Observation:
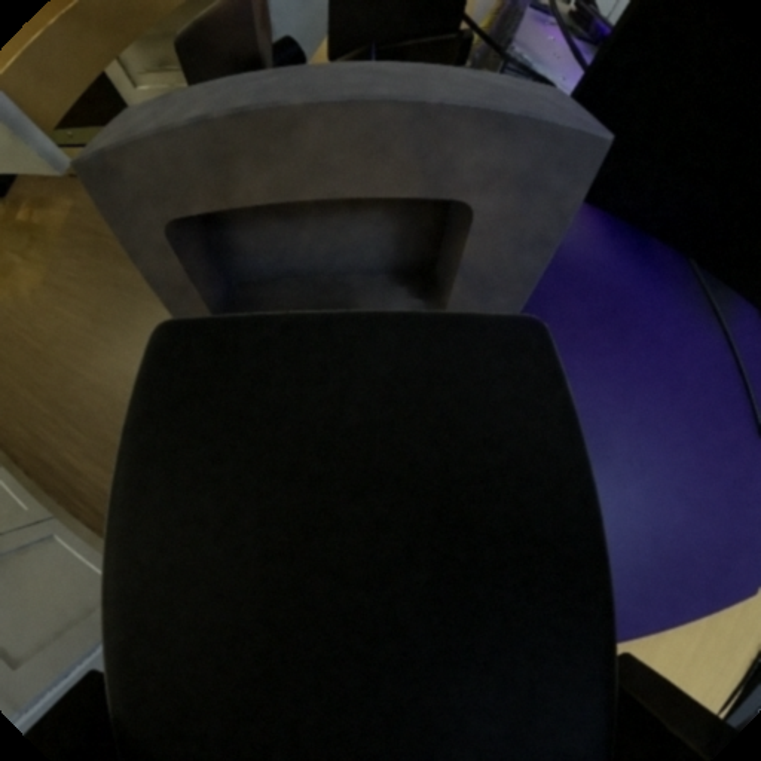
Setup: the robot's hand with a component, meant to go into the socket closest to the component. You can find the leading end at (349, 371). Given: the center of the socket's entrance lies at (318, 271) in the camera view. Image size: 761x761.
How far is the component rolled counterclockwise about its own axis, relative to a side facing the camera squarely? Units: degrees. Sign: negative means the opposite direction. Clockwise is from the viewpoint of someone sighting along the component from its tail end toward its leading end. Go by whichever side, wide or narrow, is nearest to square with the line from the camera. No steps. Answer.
1
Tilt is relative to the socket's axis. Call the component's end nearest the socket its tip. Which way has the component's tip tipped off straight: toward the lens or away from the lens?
Away from the lens, by 5°.
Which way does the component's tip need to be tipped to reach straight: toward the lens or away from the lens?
Toward the lens, by 5°.
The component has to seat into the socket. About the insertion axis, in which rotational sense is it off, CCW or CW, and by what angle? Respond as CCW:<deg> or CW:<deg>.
CW:2
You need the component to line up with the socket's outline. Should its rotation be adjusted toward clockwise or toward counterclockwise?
It should be adjusted toward counterclockwise.
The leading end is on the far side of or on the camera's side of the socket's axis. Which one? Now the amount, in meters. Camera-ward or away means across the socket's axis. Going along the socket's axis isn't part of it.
0.0022 m to the camera's side
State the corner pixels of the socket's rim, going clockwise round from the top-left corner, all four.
(157, 222), (477, 201), (442, 319), (219, 327)
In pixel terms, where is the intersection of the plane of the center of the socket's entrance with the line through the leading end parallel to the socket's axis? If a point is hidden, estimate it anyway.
(350, 267)
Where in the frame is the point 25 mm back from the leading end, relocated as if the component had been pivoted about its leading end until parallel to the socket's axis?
(351, 486)
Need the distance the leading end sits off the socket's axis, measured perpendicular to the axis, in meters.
0.0087
